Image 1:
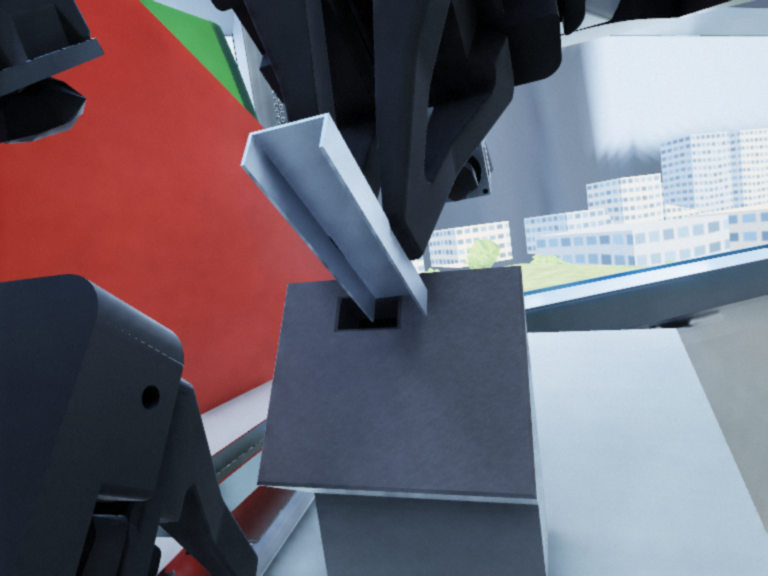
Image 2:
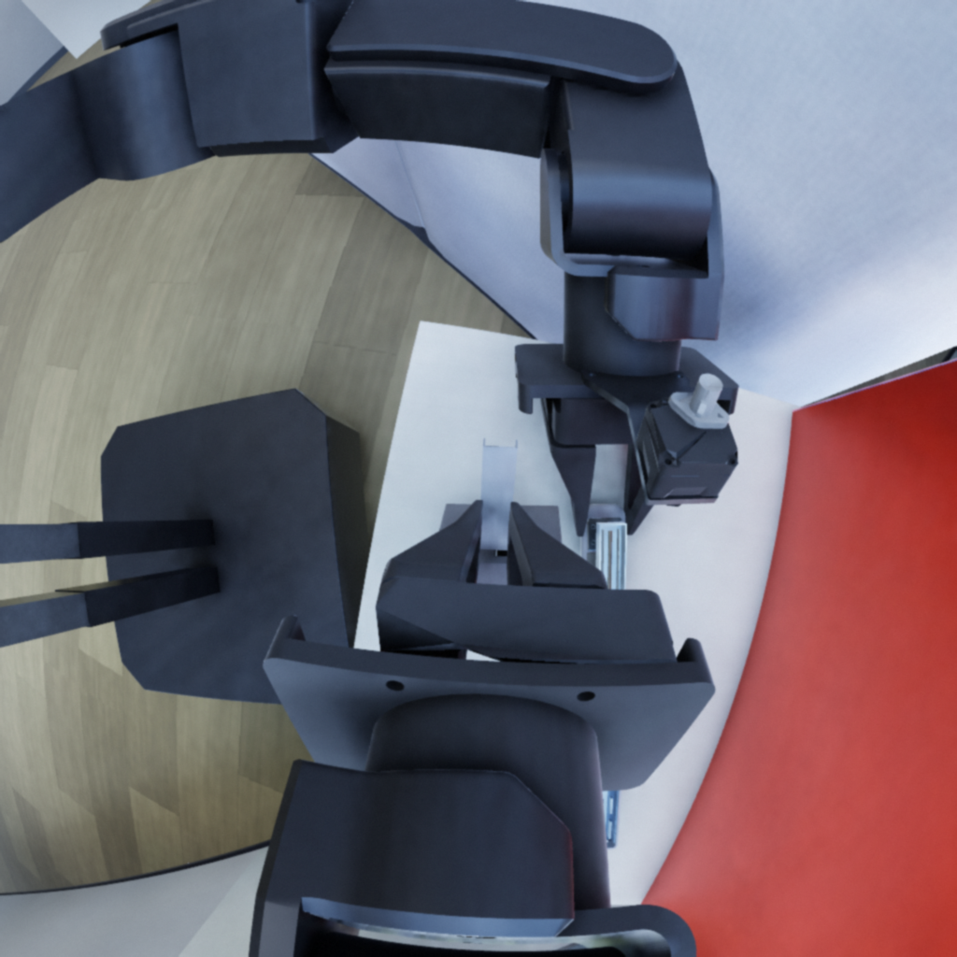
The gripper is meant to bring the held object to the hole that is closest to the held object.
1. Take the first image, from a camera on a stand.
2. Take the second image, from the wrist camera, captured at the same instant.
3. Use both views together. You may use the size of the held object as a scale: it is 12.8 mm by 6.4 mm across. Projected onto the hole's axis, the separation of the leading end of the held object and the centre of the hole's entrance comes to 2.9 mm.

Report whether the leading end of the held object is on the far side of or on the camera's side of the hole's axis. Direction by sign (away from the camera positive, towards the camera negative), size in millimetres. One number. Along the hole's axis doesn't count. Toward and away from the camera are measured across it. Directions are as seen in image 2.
+0.4
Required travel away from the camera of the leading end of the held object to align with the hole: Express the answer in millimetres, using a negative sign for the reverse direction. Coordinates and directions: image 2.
-0.4
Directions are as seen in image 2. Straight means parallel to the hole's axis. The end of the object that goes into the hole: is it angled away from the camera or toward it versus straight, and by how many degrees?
Away from the camera, 5°
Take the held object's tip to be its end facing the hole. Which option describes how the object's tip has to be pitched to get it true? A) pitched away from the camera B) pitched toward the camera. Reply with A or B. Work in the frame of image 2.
B
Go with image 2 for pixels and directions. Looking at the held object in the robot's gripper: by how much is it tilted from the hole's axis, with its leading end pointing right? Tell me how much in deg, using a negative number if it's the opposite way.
-4
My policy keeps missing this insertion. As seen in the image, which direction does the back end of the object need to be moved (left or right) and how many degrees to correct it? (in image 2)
Left, 4 degrees
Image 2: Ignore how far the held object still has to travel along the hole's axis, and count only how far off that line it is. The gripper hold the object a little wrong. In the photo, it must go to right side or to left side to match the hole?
Right side
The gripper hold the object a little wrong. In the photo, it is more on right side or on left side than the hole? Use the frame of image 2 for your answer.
Left side
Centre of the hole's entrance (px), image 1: (367, 312)
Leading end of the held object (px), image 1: (399, 305)
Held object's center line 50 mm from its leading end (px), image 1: (287, 144)
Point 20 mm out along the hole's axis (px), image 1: (336, 274)
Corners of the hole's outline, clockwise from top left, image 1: (340, 298), (398, 294), (396, 327), (337, 329)
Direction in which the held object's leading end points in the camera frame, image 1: [0.34, 0.48, 0.81]
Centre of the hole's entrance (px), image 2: (512, 550)
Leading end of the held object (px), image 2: (493, 544)
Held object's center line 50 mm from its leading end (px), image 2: (500, 445)
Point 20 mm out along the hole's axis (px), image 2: (513, 512)
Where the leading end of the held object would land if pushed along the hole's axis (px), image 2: (493, 550)
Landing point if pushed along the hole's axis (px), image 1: (402, 310)
